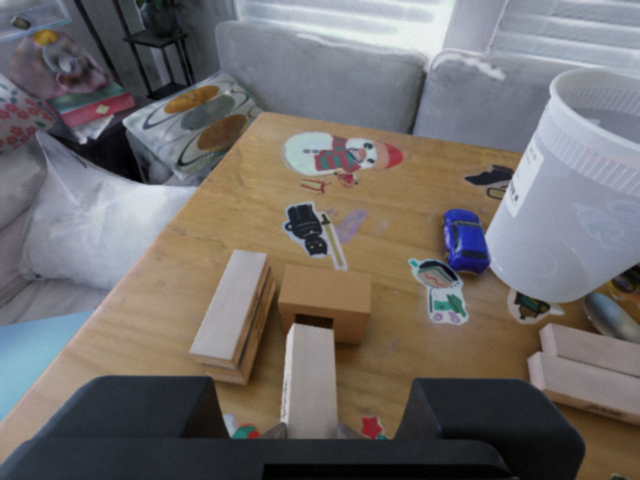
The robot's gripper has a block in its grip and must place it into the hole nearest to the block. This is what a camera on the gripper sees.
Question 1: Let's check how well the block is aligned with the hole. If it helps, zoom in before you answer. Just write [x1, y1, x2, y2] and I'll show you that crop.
[200, 220, 420, 440]
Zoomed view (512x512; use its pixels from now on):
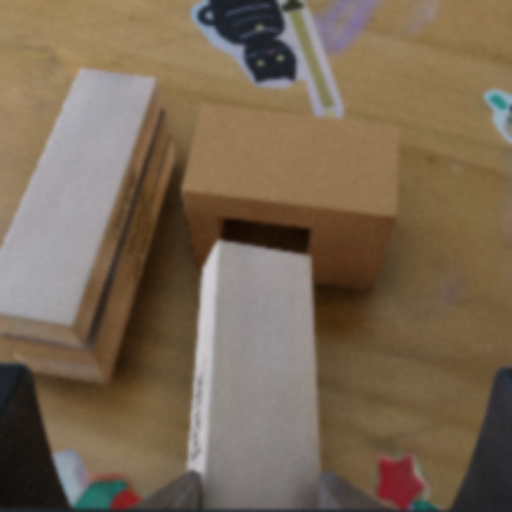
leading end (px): (256, 261)
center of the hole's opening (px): (263, 235)
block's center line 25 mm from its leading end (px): (254, 360)
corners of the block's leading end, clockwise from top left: (217, 238), (312, 254), (292, 282), (202, 267)
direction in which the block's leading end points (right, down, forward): [-0.01, -0.69, 0.72]
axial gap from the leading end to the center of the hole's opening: 1.4 cm
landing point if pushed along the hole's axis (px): (264, 211)
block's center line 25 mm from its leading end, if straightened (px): (240, 363)
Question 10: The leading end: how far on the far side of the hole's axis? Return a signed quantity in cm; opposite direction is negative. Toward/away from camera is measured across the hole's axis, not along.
-1.4
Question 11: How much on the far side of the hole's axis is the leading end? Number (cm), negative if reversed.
-1.4
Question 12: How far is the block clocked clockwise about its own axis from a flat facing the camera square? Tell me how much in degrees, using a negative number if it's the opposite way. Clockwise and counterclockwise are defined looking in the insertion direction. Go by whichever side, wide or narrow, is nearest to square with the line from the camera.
17.3
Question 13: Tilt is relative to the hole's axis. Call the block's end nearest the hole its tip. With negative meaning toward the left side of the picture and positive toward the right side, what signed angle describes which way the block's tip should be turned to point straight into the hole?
+7.2°
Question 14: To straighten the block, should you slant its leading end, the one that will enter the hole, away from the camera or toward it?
toward
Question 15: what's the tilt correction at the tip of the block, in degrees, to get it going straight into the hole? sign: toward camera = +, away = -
+6.1°
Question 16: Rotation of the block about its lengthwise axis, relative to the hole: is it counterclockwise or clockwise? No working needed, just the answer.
clockwise
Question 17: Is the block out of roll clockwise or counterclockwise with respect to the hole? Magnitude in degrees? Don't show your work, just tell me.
clockwise, 17.6°
